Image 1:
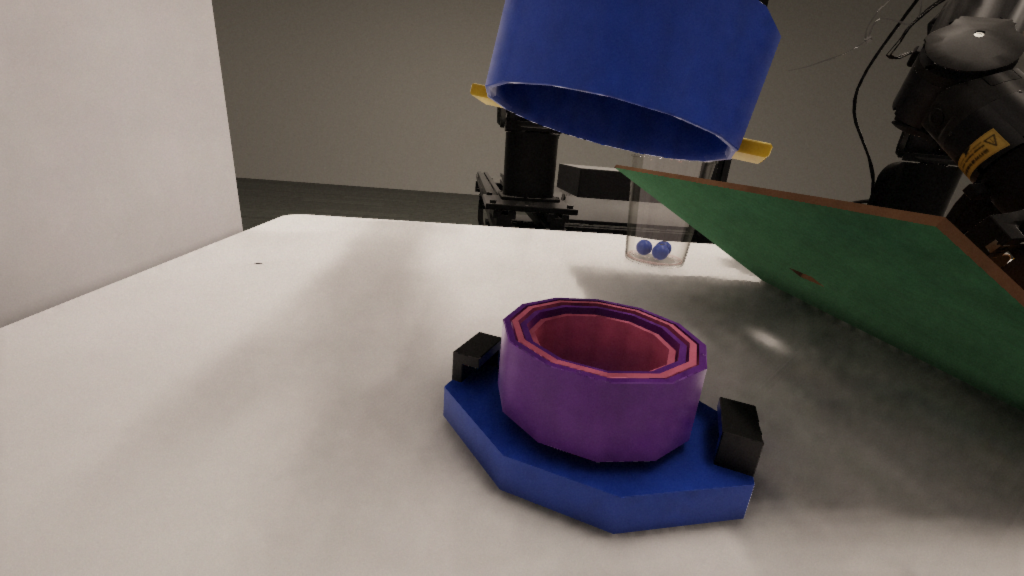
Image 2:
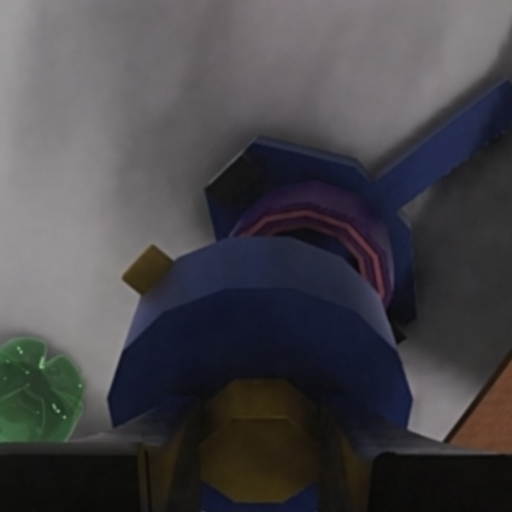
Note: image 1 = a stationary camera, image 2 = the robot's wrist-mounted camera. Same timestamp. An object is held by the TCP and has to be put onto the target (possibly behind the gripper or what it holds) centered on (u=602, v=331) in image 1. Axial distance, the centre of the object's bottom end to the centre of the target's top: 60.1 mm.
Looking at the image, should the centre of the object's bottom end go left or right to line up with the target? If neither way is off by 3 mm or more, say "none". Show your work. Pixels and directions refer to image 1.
Leading end at (605, 127), target at (602, 331)
Gap along the axis ≈ 60.1 mm
Pushed straight on, it lands at (577, 321)
Its miss has a component of 25.6 px left
Scale that way ≈ 3.16 px/mm
Offset = 25.6 / 3.16 = 8.1 mm
Answer: Right
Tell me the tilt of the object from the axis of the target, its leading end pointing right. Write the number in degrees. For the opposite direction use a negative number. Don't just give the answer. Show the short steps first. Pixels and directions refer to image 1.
Leading end at (605, 127)
30 mm back along its center line: (639, 13)
If it were straight, that would be at (622, 6)
The difference has a component of 18.3 px right
At about 3.83 px/mm, that's 18.3 / 3.83 = 4.8 mm
Its rear end leans asin(4.8 / 30) = 9° that way, so its leading end points left
Answer: -9
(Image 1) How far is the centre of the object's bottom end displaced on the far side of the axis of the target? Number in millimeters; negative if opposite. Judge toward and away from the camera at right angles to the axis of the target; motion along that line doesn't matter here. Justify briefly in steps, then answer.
Image 1: leading end at (605, 127), target at (602, 331)
Image 2: leading end at (260, 358), target at (304, 285)
Let g be the gap along the axis, d the offset away from image 1's camera, and s the offset to the right in image 1
s ≈ -8.1 mm
In image 1 it looks 57.6 mm out along the axis: 0.93 g + 0.38 d + 0.01 s = 57.6
In image 2 it looks 21.9 mm out along the axis: 0.48 g - 0.81 d + 0.33 s = 21.9
Solving: g = 59.9 mm, d = 5.2 mm
Answer: +5.2
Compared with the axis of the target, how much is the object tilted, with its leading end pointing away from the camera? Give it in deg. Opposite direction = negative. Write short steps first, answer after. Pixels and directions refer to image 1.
If it were straight, the object would be seen about 93° from end-on
It's seen about 100° from end-on
Its rear end leans 100 - 93 = 7° farther from the camera, so its leading end points closer to the camera
Answer: -7
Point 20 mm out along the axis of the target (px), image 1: (612, 270)
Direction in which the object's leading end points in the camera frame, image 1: [-0.26, 0.94, 0.22]
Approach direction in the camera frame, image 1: [-0.08, 0.95, 0.31]
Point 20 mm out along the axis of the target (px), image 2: (295, 313)
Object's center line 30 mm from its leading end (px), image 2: (259, 433)
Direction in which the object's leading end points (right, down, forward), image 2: [0.03, -0.59, 0.81]
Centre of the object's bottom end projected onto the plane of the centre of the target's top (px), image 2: (295, 261)
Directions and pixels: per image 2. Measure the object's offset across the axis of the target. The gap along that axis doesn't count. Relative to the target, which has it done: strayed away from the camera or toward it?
toward
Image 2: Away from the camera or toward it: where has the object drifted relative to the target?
Toward it
